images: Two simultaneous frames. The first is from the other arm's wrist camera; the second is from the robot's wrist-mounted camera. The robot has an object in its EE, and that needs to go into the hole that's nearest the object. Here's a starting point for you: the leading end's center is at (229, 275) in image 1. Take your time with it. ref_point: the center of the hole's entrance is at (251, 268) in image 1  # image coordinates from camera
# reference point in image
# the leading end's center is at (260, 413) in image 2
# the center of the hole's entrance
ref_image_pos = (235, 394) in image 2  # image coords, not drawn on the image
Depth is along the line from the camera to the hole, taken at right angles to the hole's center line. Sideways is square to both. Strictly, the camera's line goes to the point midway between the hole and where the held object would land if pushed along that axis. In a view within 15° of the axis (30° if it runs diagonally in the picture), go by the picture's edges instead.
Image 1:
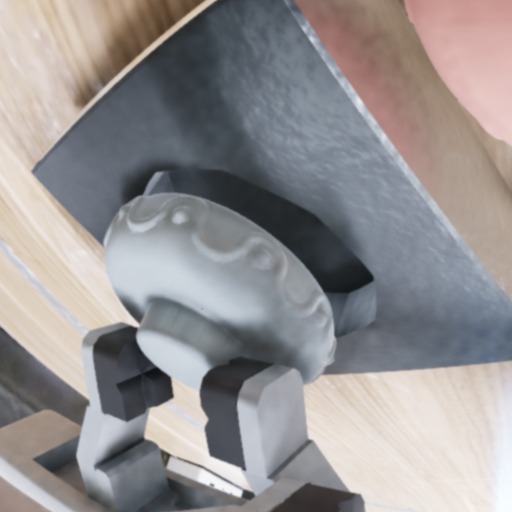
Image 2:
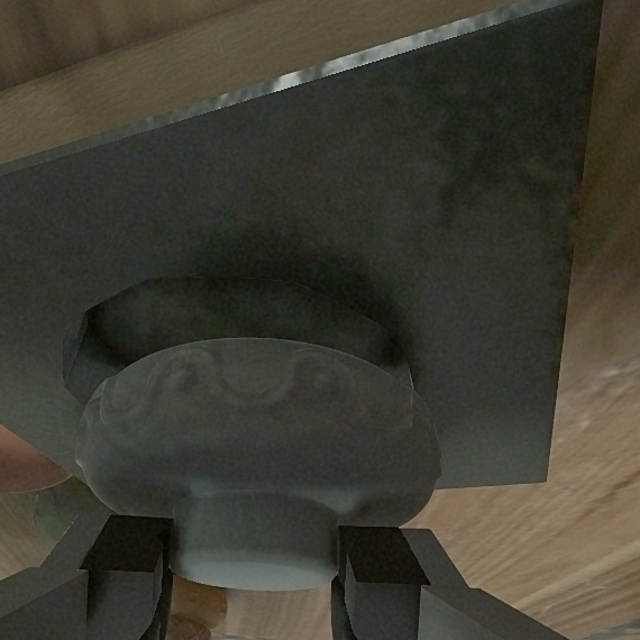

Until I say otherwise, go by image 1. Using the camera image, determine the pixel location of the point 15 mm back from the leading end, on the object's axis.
(203, 325)
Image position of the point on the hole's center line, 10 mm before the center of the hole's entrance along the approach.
(236, 302)
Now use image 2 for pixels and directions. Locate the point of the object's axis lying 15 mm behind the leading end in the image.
(256, 496)
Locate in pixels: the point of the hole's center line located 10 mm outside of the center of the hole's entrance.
(230, 443)
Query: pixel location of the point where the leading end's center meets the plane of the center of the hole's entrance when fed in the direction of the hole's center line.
(262, 397)
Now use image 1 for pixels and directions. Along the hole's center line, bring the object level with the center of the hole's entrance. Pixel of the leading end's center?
(234, 264)
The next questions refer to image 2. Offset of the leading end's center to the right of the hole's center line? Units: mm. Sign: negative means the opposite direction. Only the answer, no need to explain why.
+5
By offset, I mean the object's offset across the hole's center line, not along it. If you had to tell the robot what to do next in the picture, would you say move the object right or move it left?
I'd say move it left.
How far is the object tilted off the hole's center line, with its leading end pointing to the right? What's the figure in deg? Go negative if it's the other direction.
-1
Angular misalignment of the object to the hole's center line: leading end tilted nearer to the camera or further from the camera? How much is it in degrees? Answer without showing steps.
4 deg nearer
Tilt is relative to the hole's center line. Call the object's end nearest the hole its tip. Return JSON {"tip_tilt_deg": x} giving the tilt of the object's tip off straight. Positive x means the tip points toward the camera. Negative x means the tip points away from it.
{"tip_tilt_deg": 4}
